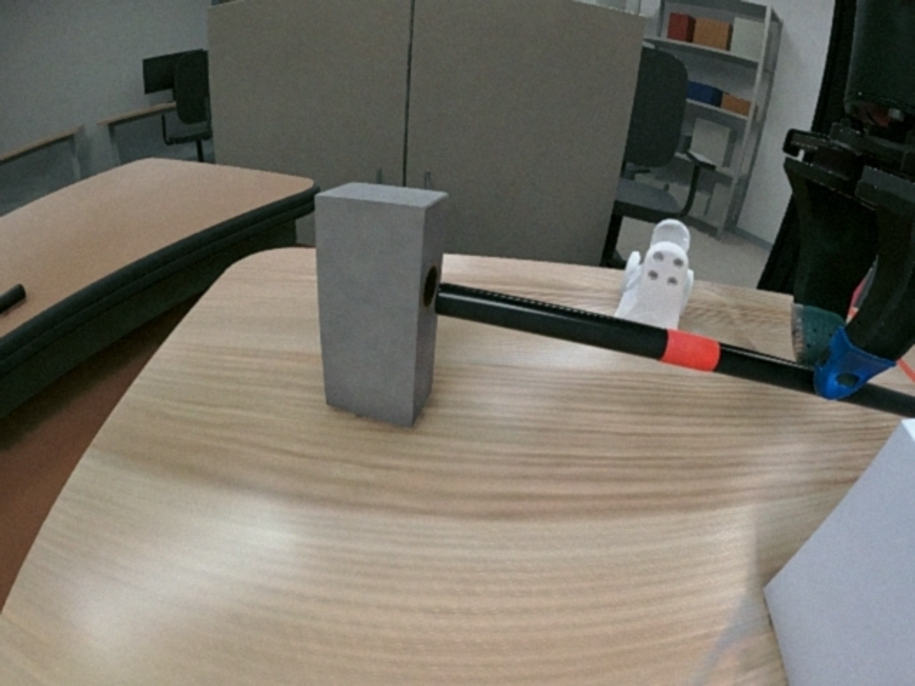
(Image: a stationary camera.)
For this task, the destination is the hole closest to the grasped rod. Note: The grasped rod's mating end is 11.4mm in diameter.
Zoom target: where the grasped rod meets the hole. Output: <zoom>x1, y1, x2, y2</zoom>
<zoom>400, 210, 550, 360</zoom>
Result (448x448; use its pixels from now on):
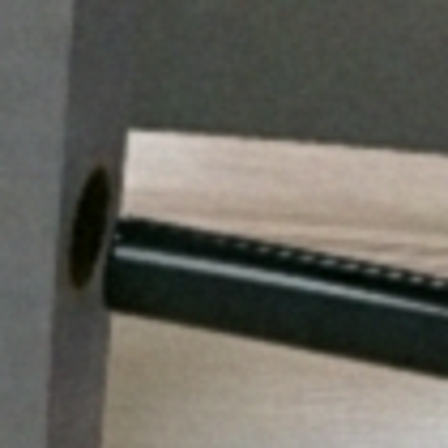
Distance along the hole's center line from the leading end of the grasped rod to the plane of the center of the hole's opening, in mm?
2.4 mm
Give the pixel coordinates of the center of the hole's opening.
[90, 228]
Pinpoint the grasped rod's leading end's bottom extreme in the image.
[99, 310]
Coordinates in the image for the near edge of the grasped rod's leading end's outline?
[101, 260]
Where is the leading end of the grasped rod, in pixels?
[109, 261]
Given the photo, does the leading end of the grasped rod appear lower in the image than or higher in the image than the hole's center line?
Lower
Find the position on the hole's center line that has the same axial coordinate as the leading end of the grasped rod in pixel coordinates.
[110, 232]
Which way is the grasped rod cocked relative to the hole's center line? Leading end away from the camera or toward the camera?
Toward
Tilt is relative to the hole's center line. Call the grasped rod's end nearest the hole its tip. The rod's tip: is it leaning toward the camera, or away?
toward
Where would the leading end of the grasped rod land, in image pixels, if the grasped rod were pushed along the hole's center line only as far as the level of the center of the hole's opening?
[88, 257]
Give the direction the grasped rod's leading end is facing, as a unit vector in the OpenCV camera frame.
[-0.98, -0.20, 0.08]
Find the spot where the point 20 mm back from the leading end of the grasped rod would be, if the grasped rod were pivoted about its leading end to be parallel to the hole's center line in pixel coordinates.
[281, 296]
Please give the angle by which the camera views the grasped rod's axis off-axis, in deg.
81°
